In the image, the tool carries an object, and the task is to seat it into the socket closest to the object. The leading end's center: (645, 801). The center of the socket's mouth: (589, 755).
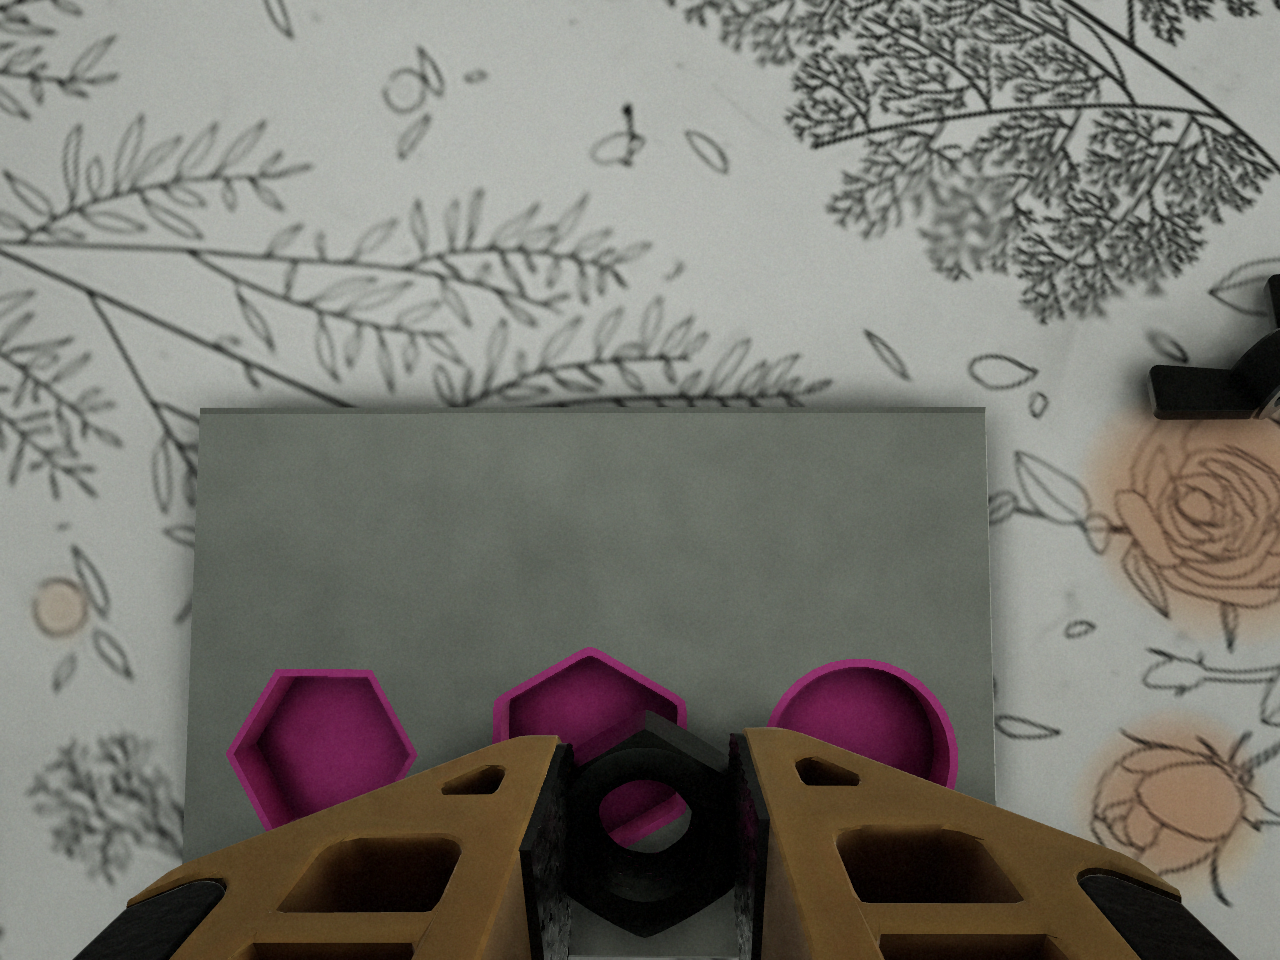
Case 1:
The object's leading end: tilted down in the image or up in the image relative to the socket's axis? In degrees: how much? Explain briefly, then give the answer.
Leading end at (645, 801)
10 mm back along its center line: (644, 834)
If it were straight, that would be at (644, 829)
The difference has a component of 5.0 px down in the image
At about 10.78 px/mm, that's 5.0 / 10.78 = 0.5 mm
Its back end leans asin(0.5 / 10) = 3° that way, so its leading end points up in the image
Answer: 3 deg up

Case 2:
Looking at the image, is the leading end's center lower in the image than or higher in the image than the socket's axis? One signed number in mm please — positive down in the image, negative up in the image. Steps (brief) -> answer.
Leading end at (645, 801), socket at (589, 755)
Gap along the axis ≈ 10.2 mm
Pushed straight in, it lands at (646, 778)
Its miss has a component of 21.9 px down in the image
Scale that way ≈ 8.71 px/mm
Offset = 21.9 / 8.71 = 2.5 mm
Answer: 2.5

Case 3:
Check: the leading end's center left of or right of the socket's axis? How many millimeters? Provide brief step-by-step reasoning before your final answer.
Leading end at (645, 801), socket at (589, 755)
Gap along the axis ≈ 10.2 mm
Pushed straight in, it lands at (646, 778)
Its miss has a component of 57.5 px right
Scale that way ≈ 8.53 px/mm
Offset = 57.5 / 8.53 = 6.7 mm
Answer: 6.7 mm right
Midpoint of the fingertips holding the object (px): (645, 767)
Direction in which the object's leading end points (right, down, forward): [0.02, 0.03, 1.00]
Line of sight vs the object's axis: 17 deg
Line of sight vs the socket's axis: 13 deg
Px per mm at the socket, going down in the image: 8.7
